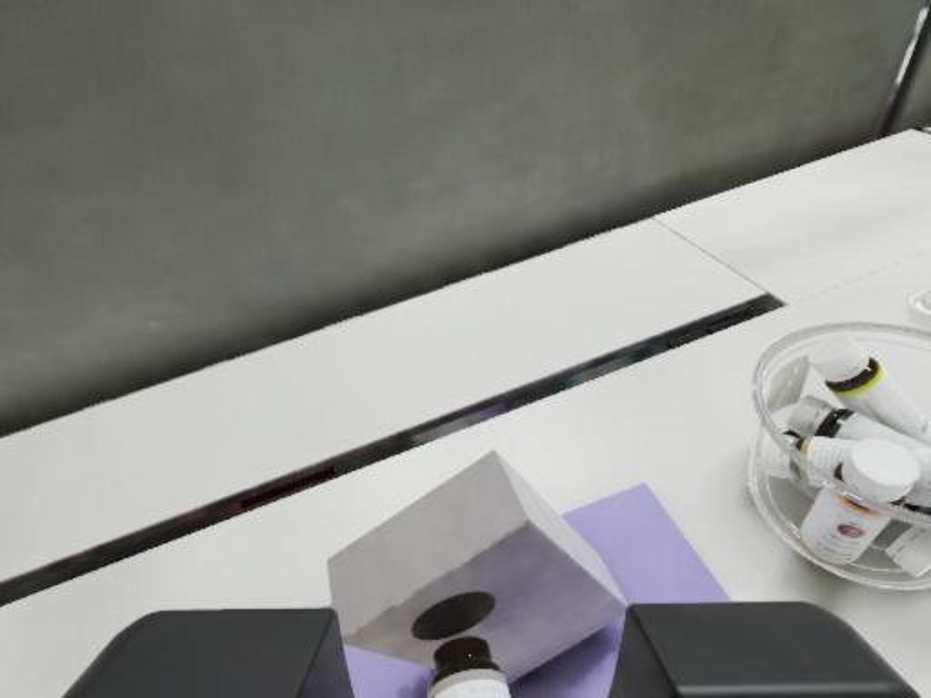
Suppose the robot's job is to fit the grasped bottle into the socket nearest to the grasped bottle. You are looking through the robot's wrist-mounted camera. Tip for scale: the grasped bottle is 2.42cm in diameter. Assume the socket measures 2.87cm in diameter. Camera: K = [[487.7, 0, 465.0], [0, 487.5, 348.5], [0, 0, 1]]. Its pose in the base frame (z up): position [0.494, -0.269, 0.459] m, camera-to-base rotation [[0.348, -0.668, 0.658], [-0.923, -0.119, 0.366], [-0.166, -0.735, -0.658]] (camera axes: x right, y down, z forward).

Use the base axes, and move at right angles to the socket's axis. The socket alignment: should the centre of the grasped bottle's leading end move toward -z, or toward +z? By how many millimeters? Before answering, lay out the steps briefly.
Move to the right ≈ 1.2 mm, along [0.63, -0.77, -0.07]
Move away from the viewer ≈ -7.4 mm, along [-0.04, 0.05, -1.00]
z: 1.2 × -0.07 + -7.4 × -1.0 = 7.3 mm
So: +z, 7.3 mm
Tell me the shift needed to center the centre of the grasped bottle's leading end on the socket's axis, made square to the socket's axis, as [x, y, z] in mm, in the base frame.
[1.0, -1.3, 7.3]
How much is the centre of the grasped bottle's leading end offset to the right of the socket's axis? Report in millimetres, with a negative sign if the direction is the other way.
-1.2
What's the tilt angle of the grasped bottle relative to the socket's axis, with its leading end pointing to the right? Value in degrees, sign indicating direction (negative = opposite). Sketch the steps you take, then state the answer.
Leading end at (461, 652)
10 mm back along its center line: (466, 686)
If it were straight, that would be at (471, 686)
The difference has a component of 4.4 px to the left
At about 3.36 px/mm, that's 4.4 / 3.36 = 1.3 mm
Its back end leans asin(1.3 / 10) = 7° that way, so its leading end points to the right
So: +7
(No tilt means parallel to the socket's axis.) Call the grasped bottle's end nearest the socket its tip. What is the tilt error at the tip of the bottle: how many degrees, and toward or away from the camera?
7° away from the camera
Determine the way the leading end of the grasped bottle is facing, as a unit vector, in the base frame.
[0.84, 0.53, -0.13]
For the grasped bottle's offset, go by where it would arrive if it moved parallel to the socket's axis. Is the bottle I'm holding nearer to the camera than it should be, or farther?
It's farther than it should be.
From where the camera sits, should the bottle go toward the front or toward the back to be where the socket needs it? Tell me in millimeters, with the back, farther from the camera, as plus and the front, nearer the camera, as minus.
-7.4 mm
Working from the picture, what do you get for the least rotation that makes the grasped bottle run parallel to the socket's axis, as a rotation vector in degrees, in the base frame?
[5, -6, 7]
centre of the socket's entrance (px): (454, 616)
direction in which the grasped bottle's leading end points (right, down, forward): [-0.18, -0.52, 0.83]
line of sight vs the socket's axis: 68°
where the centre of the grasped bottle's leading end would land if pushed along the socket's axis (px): (453, 627)
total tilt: 10°
